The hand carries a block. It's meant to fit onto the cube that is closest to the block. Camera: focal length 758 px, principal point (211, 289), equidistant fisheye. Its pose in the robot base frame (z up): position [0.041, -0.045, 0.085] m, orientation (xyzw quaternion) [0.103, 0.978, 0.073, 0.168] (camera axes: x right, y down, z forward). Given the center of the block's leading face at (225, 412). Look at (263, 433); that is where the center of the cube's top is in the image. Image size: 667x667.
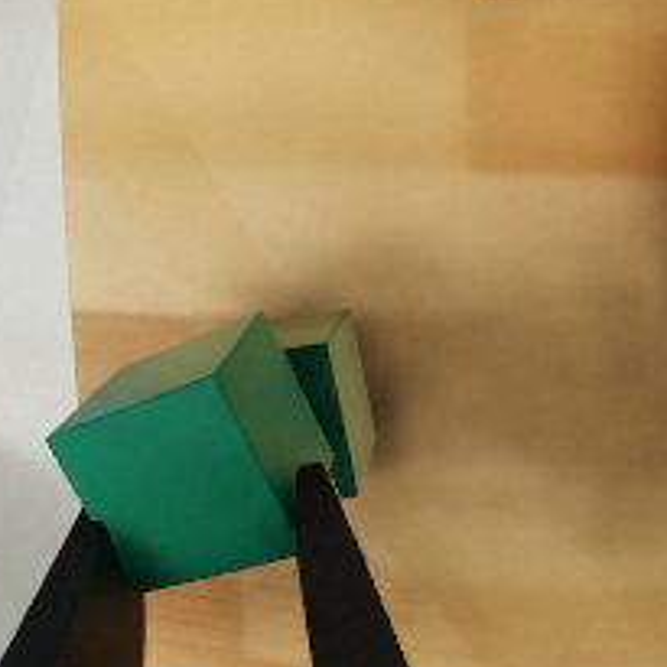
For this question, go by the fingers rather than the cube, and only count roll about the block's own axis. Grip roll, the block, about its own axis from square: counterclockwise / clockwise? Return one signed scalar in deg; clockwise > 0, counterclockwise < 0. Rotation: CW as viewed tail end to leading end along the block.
-11

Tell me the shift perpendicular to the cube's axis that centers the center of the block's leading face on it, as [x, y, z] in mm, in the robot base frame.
[-4.5, 6.2, 0.0]

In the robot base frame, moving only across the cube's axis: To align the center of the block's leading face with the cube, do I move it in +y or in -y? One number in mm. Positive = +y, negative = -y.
+6.2

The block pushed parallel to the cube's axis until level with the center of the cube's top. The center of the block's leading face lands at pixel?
(232, 404)

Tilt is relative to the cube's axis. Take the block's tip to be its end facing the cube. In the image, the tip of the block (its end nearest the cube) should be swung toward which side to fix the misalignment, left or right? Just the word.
right

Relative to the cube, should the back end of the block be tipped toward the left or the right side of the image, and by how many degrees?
Toward the left side, 2 degrees

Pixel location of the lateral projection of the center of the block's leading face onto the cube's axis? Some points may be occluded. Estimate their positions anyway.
(257, 442)

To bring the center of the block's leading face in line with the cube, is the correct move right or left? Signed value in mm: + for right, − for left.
+5.9

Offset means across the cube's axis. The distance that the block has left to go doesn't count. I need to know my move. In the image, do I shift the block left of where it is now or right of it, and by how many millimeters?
Right of it, 5.9 mm

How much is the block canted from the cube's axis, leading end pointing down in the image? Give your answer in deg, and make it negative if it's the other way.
-5

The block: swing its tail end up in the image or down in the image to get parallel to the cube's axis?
up

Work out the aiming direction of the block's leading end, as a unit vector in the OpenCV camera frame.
[0.28, -0.27, 0.92]

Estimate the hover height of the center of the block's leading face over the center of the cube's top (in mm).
4.2 mm

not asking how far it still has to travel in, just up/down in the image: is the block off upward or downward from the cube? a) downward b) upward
b

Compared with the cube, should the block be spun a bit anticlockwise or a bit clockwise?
clockwise

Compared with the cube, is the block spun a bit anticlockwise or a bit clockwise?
anticlockwise

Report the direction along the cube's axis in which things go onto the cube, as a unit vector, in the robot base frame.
[0.00, 0.00, -1.00]

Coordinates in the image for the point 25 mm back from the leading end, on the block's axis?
(179, 483)

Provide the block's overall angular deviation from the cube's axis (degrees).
6°
